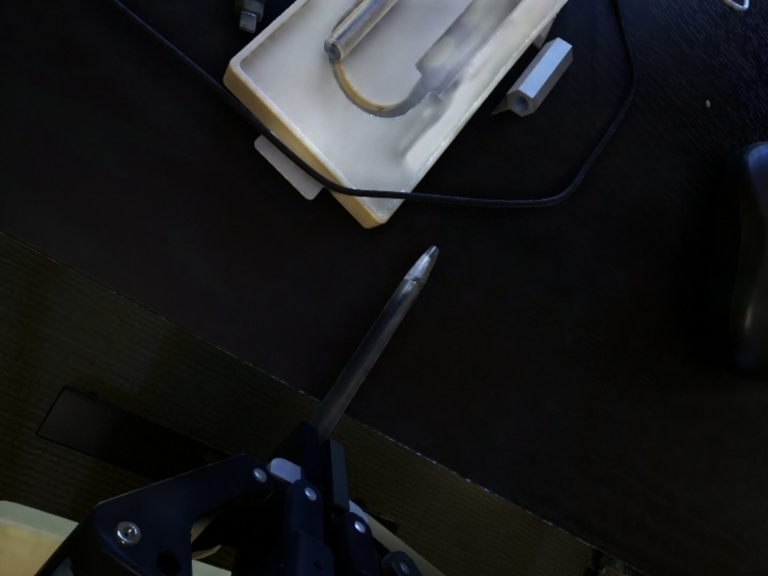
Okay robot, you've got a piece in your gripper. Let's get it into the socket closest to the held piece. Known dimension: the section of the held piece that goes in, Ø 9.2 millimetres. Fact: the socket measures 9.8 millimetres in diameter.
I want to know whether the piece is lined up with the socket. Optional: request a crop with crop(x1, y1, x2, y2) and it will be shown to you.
crop(330, 20, 660, 350)
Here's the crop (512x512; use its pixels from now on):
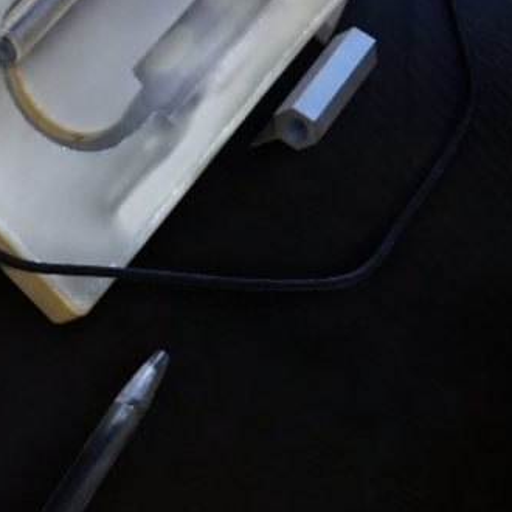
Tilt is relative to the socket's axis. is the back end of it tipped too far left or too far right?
right
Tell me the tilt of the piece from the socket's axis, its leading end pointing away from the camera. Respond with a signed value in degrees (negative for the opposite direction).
2
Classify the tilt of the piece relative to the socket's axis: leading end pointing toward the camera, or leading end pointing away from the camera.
away
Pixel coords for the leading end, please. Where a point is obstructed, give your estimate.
(163, 354)
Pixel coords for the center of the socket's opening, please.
(294, 129)
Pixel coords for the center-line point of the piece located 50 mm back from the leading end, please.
(74, 491)
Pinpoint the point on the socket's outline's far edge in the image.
(288, 138)
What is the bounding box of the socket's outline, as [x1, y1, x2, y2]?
[281, 116, 308, 141]
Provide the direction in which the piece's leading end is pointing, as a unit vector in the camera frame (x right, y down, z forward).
[0.52, -0.78, 0.35]
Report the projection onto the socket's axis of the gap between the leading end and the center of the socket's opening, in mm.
95.4 mm
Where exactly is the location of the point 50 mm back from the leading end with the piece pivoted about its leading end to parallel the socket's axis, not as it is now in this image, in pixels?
(65, 486)
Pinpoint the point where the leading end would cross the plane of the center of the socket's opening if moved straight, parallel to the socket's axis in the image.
(317, 146)
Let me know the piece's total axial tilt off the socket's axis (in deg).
4°
